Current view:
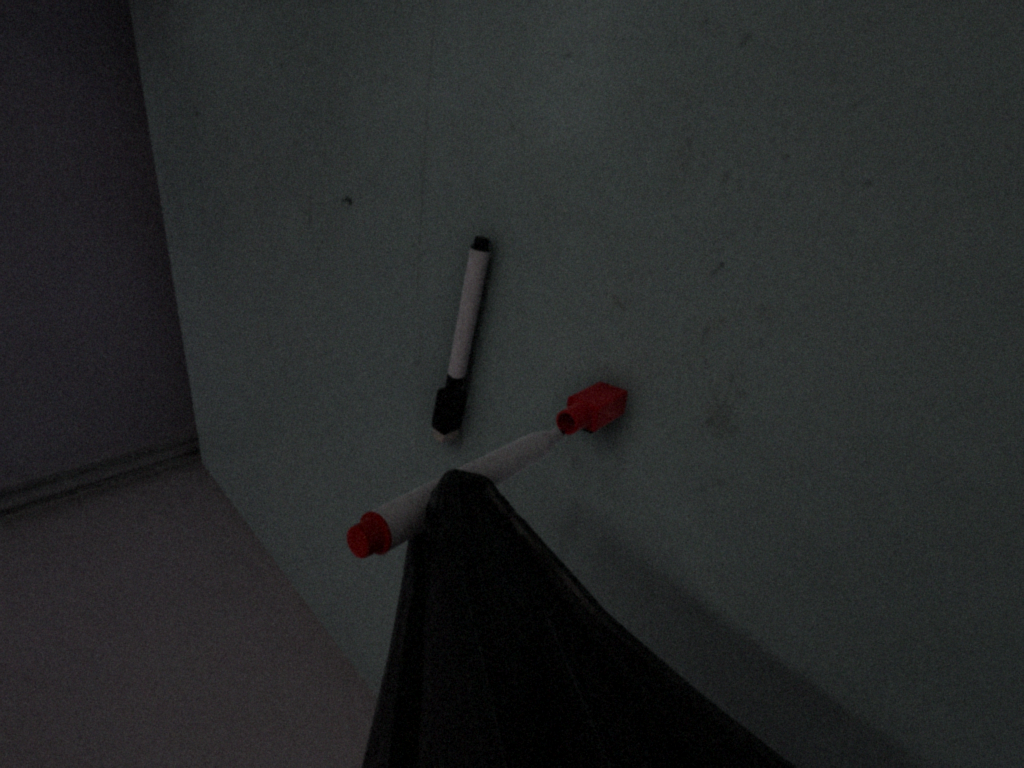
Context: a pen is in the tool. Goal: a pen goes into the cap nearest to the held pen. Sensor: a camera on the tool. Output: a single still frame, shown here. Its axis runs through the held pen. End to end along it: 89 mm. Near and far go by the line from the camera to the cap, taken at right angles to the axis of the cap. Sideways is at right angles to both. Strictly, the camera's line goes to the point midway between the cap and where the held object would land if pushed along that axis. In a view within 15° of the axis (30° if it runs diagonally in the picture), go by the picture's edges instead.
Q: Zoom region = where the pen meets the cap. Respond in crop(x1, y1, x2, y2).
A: crop(490, 380, 590, 480)
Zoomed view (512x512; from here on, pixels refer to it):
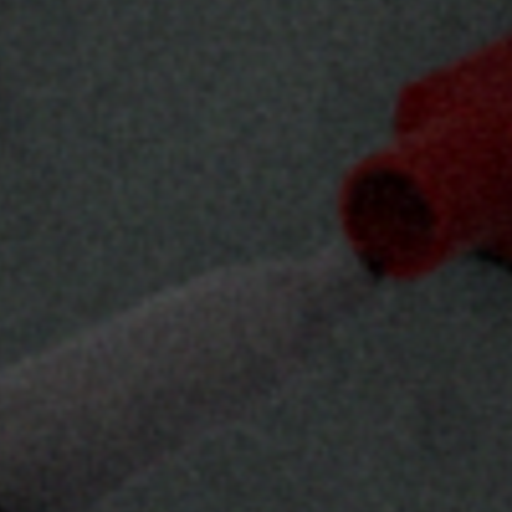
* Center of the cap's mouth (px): [390, 219]
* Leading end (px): [376, 263]
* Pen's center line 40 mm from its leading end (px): [44, 443]
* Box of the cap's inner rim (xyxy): [347, 168, 435, 268]
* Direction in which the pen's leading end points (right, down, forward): [0.55, -0.17, 0.82]
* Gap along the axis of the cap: 3.1 mm
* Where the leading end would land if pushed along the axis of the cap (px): [401, 249]
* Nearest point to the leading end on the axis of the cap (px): [365, 233]

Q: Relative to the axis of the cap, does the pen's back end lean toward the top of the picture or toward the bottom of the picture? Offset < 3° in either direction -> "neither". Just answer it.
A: neither

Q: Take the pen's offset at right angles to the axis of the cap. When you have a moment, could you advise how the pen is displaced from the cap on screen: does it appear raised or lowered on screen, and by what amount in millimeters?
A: Lowered, 2.2 mm

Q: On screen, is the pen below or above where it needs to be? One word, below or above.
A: below

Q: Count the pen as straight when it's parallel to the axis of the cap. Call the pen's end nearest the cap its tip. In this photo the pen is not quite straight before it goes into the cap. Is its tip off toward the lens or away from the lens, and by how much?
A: Away from the lens, 9°

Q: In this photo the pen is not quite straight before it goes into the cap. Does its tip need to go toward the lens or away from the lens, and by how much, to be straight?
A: Toward the lens, 9°
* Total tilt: 9°
